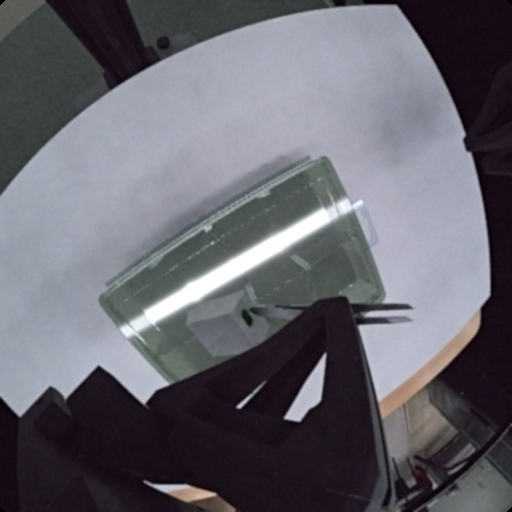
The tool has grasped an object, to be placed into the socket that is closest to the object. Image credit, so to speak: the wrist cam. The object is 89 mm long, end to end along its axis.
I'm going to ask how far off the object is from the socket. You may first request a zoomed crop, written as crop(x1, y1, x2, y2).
crop(210, 270, 310, 370)
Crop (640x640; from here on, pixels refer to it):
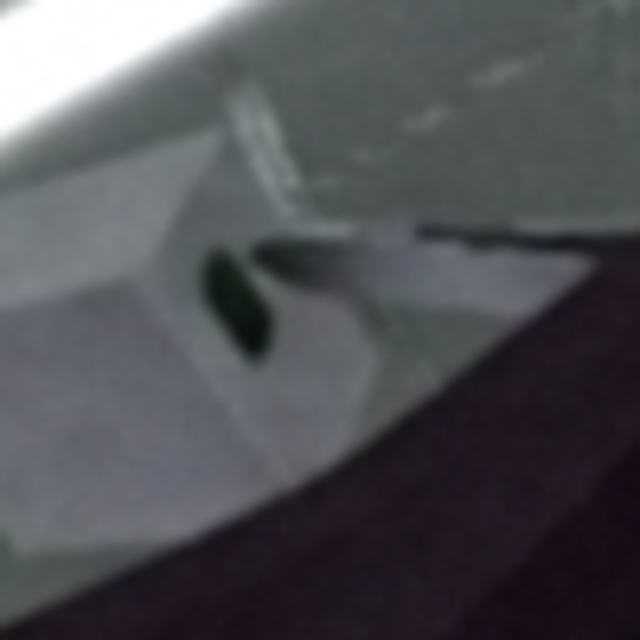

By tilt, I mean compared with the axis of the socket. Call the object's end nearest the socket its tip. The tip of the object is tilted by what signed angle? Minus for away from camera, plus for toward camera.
-17°

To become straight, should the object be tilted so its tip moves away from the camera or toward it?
It should be tilted so its tip moves toward the camera.

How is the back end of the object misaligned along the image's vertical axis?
Tilted down
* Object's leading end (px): x=254, y=257
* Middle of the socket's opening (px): x=238, y=305
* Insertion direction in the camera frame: [-0.81, 0.32, 0.49]
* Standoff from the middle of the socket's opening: 3.1 mm
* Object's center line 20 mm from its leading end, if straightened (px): x=447, y=205
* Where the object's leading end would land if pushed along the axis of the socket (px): x=226, y=264
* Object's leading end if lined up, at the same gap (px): x=266, y=299
